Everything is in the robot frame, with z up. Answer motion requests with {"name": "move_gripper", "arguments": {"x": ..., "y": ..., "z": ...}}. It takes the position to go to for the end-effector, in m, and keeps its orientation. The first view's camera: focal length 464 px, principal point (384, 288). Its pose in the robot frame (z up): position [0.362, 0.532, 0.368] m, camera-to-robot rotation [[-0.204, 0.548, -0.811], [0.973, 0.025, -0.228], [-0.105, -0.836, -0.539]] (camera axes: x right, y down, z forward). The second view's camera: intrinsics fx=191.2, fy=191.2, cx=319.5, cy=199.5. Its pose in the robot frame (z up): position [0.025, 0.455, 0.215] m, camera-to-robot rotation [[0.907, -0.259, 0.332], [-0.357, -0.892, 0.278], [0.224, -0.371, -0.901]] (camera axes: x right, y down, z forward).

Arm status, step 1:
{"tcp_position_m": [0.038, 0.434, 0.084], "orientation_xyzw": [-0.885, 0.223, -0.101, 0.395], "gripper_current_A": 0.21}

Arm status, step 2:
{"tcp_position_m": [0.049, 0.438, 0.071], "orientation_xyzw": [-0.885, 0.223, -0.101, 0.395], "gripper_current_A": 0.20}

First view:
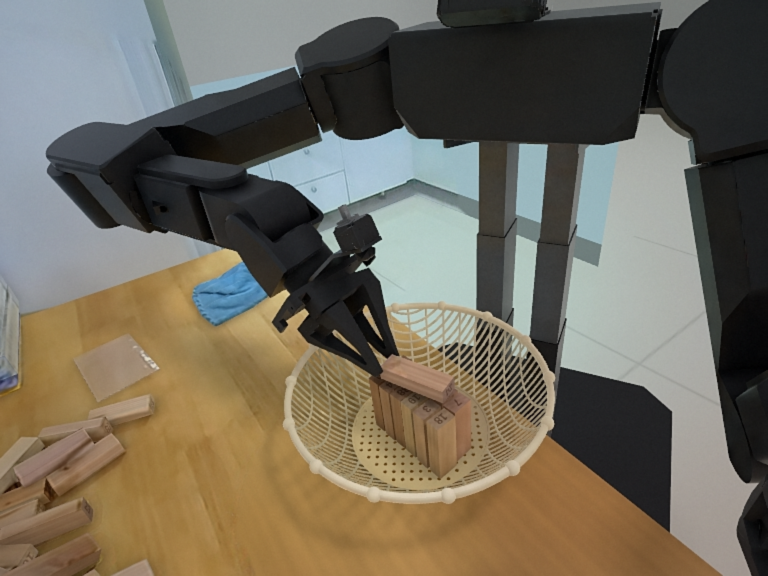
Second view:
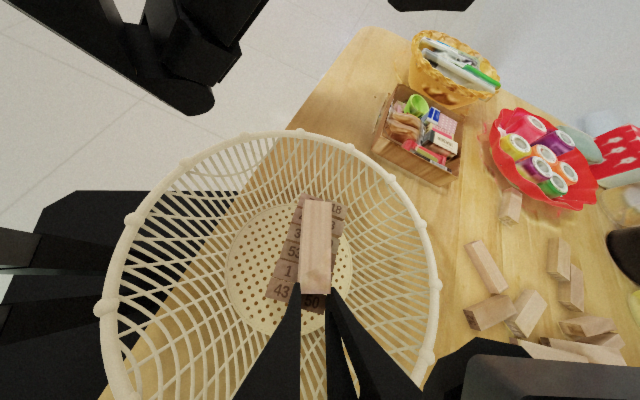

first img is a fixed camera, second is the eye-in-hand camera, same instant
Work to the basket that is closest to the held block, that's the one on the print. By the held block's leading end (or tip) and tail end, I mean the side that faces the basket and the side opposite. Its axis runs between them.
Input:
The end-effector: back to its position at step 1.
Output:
{"name": "move_gripper", "arguments": {"x": 0.038, "y": 0.434, "z": 0.084}}
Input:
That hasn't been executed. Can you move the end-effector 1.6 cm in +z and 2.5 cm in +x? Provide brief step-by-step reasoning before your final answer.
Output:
Now at [0.049, 0.438, 0.071]
Move by [0.025, 0.000, 0.016]
x: 0.049 + 0.025 = 0.074
y: 0.438 + 0.000 = 0.438
z: 0.071 + 0.016 = 0.087
So: {"name": "move_gripper", "arguments": {"x": 0.074, "y": 0.438, "z": 0.087}}
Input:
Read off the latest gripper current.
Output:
0.20 A
